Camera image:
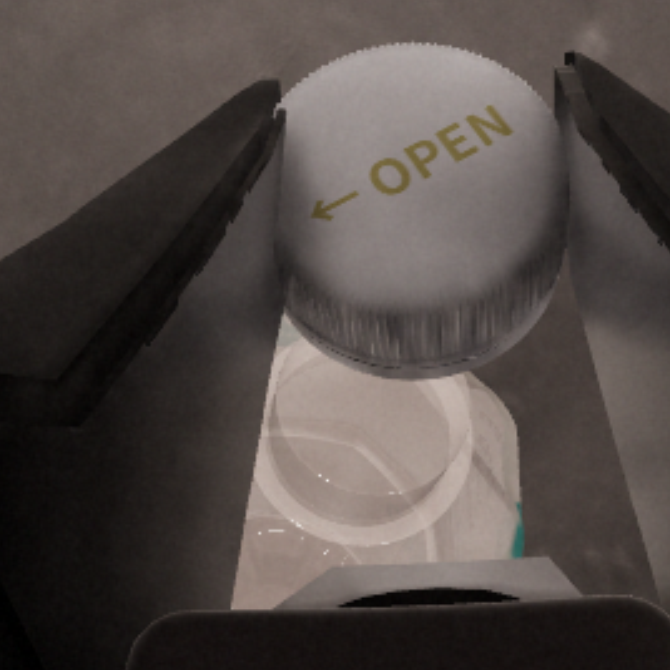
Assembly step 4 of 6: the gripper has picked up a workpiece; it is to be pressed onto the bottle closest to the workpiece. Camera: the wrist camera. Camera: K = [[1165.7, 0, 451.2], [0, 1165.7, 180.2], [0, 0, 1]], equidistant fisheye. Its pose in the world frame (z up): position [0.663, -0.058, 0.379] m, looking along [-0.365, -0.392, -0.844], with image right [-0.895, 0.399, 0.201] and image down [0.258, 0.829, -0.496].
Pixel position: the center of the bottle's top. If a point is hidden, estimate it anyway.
(375, 399)

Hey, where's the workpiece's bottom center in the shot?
(415, 245)

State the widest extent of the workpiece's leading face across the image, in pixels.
293

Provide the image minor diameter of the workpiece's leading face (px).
254

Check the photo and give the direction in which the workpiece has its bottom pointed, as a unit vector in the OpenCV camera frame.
[0.02, 0.54, 0.84]

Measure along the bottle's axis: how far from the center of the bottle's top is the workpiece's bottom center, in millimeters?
31 mm

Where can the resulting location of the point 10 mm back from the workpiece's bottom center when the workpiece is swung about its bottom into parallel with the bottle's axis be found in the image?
(433, 198)

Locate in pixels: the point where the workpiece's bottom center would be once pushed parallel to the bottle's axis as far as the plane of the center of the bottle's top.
(371, 357)

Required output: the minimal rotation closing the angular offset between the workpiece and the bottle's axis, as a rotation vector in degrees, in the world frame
[-7, -11, 0]

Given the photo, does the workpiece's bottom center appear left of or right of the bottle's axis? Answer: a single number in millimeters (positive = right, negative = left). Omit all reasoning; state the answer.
-2

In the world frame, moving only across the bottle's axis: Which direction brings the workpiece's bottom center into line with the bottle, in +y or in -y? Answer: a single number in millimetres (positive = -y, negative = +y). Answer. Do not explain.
-5

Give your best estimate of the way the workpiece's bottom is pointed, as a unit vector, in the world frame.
[-0.18, 0.12, -0.98]

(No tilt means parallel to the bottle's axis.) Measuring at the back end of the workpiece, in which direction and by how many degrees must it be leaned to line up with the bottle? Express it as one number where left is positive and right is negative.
-12.6°

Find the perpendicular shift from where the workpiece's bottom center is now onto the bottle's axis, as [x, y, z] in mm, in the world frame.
[1.7, 5.3, 0.0]

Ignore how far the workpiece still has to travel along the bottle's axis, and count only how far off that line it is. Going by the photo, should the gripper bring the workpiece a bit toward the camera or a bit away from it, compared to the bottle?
A bit toward the camera, 5 mm.

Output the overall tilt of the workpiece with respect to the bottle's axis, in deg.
12.8
